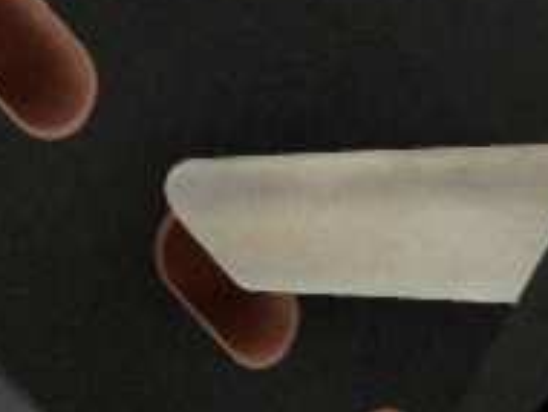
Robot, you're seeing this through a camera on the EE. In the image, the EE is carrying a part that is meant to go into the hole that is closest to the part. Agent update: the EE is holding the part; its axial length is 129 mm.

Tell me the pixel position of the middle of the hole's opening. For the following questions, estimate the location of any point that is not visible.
x=229, y=283

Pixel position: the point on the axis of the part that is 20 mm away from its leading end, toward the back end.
x=384, y=227

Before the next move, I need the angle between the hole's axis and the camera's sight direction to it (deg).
36.8

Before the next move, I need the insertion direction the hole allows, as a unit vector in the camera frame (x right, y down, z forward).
[-0.68, 0.07, 0.73]

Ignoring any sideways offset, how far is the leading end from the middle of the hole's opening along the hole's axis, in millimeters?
5.0 mm

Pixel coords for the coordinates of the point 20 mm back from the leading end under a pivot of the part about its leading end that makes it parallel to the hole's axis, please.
x=385, y=222

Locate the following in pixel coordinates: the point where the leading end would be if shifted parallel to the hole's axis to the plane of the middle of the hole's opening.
x=179, y=225

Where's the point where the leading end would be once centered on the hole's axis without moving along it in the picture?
x=266, y=284

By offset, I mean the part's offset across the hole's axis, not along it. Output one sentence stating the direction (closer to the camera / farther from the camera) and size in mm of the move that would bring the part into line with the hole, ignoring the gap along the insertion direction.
Move it 5.2 mm farther from the camera.

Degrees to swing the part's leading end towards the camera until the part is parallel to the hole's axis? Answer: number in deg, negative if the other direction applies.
0.1

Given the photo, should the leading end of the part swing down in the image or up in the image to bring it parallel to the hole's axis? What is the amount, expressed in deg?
1.0° down
